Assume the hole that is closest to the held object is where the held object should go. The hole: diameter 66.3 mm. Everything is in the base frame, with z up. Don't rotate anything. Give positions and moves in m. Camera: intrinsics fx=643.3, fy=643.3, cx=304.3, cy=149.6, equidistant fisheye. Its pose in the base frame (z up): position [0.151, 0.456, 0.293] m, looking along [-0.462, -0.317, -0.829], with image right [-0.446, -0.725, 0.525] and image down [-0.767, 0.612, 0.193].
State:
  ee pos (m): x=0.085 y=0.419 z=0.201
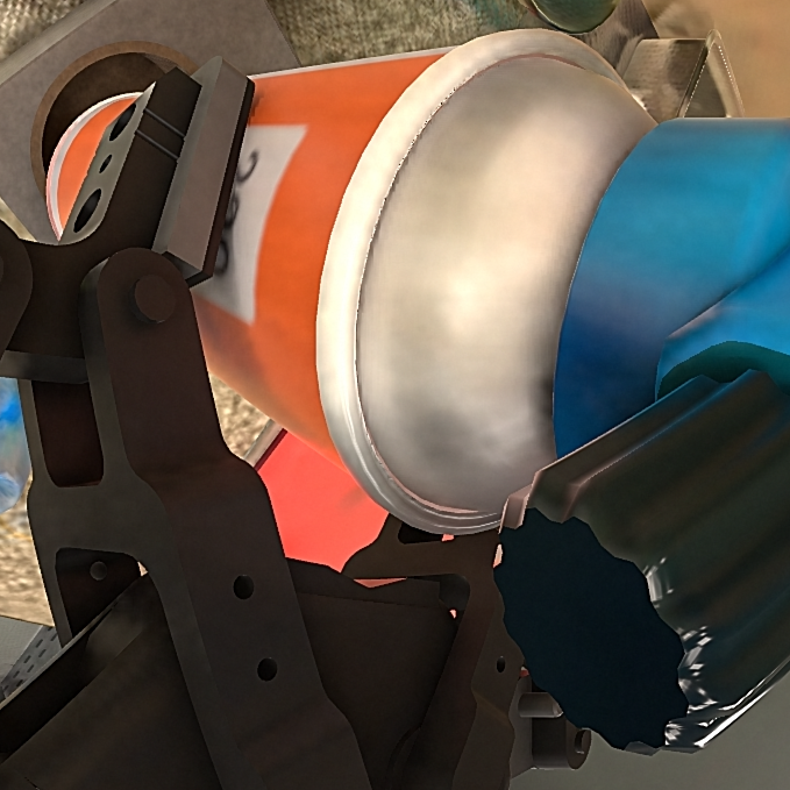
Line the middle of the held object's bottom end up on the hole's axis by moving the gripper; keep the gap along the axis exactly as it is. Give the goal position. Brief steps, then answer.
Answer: Now at x=0.085 y=0.419 z=0.201
Move by x=0.009 y=-0.009 z=0.000
x: 0.085 + 0.009 = 0.094
y: 0.419 - 0.009 = 0.410
z: 0.201 + 0.000 = 0.201
Final answer: x=0.094 y=0.410 z=0.201
